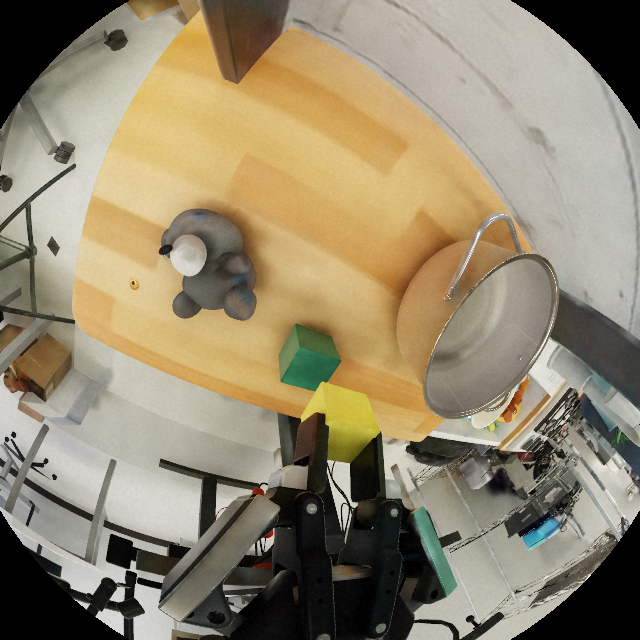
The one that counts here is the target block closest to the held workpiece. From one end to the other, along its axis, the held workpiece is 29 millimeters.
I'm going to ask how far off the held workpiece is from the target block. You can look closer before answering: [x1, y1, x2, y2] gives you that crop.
[260, 330, 410, 480]
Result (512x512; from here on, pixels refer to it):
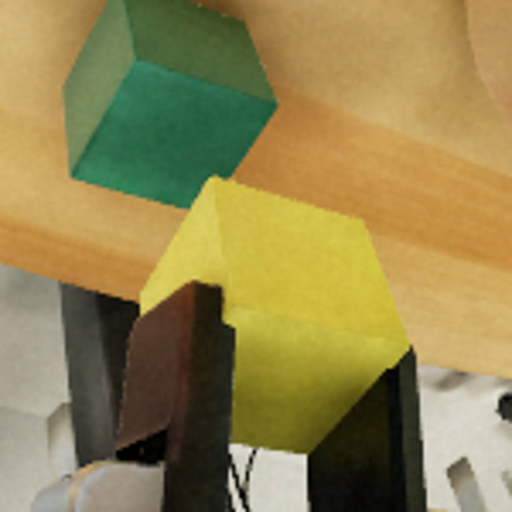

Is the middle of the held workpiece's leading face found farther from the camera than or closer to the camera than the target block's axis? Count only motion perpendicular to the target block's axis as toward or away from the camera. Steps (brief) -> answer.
Leading end at (250, 259), target block at (173, 144)
Gap along the axis ≈ 22.9 mm
Pushed straight on, it lands at (224, 170)
Its miss has a component of 38.5 px farther from the camera
Scale that way ≈ 3.96 px/mm
Offset = 38.5 / 3.96 = 9.7 mm
Answer: Farther

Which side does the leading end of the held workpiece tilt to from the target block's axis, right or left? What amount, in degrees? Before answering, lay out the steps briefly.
Leading end at (250, 259)
20 mm back along its center line: (269, 346)
If it were straight, that would be at (278, 352)
The difference has a component of 7.4 px left
At about 6.57 px/mm, that's 7.4 / 6.57 = 1.1 mm
Its tail end leans asin(1.1 / 20) = 3° that way, so its leading end points right
Answer: Right, 3°

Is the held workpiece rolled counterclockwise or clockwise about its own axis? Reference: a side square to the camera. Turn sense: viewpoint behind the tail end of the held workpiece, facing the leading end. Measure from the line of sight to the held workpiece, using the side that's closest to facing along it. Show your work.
Across its leading end, its midline runs from (172, 237) to (323, 278)
Square to the camera, that would run from (166, 276) to (333, 240)
So it's rolled about 36° clockwise
Answer: Clockwise

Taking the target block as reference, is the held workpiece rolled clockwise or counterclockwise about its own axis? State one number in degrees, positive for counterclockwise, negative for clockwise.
+2

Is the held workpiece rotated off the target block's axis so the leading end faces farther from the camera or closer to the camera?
Farther

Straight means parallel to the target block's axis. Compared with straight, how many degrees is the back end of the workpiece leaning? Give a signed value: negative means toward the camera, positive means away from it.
-6°

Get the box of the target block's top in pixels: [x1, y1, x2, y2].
[66, 57, 282, 217]

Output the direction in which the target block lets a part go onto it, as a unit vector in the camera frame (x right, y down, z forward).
[-0.18, -0.48, 0.86]
